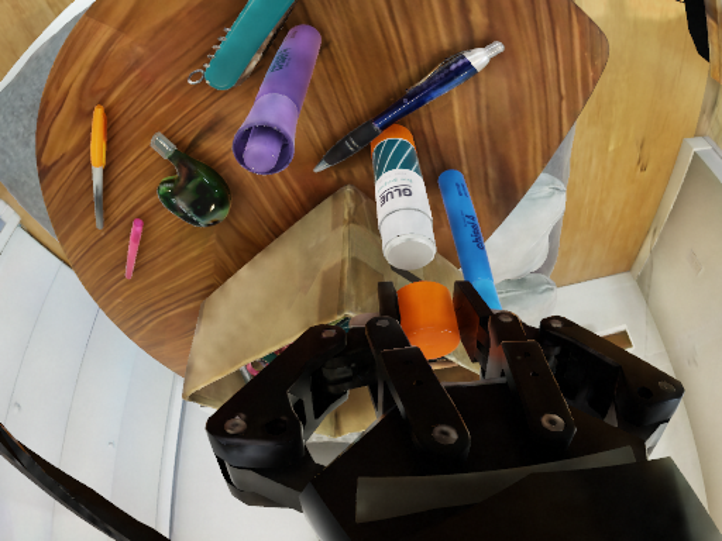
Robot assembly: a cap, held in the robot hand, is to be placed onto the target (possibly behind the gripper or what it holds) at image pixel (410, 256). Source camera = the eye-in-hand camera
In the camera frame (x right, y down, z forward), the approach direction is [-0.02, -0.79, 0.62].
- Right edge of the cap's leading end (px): (451, 295)
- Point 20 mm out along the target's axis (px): (415, 292)
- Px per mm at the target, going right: 2.2

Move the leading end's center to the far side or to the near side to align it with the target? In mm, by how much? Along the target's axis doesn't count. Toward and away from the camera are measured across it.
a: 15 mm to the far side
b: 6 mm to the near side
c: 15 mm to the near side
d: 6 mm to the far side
c

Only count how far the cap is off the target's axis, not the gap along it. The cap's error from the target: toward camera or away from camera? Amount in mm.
Away from camera, 15 mm.
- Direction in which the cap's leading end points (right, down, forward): [-0.01, -0.75, 0.66]
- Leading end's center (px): (421, 299)
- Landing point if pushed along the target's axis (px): (418, 274)

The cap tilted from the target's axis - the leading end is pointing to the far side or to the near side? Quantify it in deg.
Far side, 3.6°

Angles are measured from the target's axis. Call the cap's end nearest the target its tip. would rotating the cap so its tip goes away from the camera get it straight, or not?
no
